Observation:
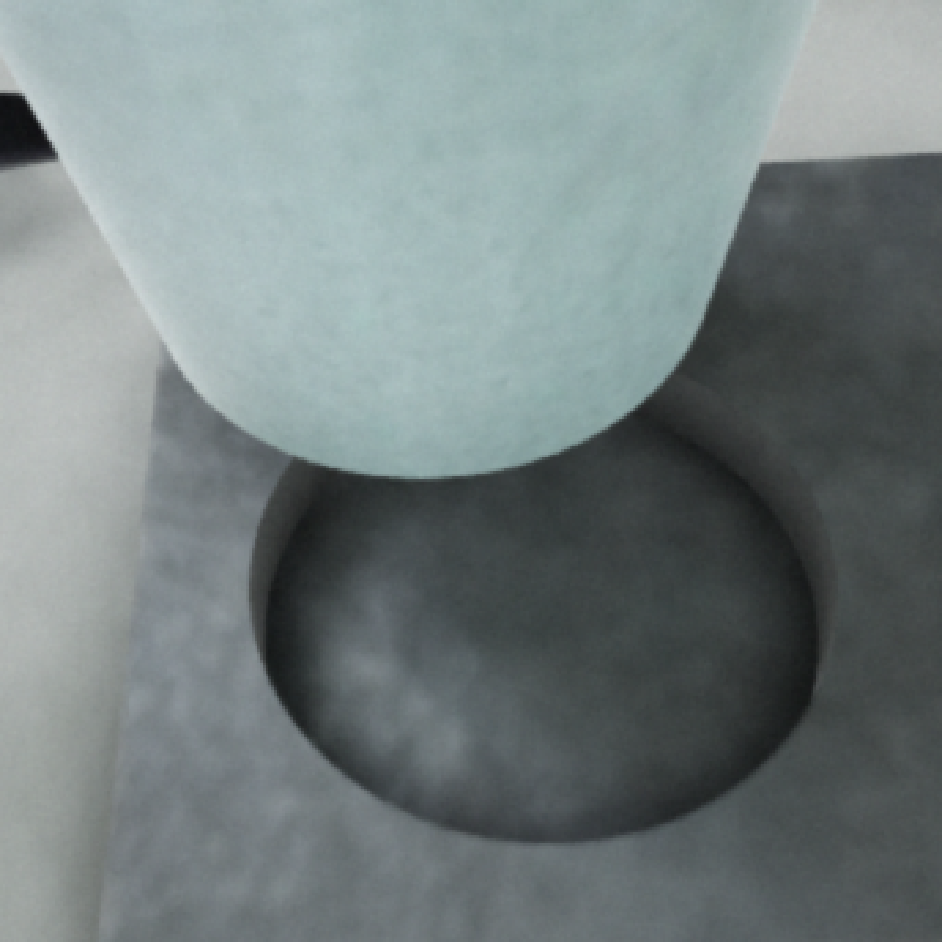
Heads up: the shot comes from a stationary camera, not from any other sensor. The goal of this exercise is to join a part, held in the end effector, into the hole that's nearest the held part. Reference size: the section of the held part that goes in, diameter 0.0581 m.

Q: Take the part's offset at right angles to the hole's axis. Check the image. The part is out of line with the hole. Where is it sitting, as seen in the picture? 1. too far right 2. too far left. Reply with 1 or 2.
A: 2
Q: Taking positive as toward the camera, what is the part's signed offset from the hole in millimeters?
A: -24 mm
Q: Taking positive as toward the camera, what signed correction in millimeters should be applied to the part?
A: +24 mm
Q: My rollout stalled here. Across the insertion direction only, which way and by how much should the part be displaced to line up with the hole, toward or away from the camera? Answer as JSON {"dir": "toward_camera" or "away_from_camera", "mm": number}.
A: {"dir": "toward_camera", "mm": 24}
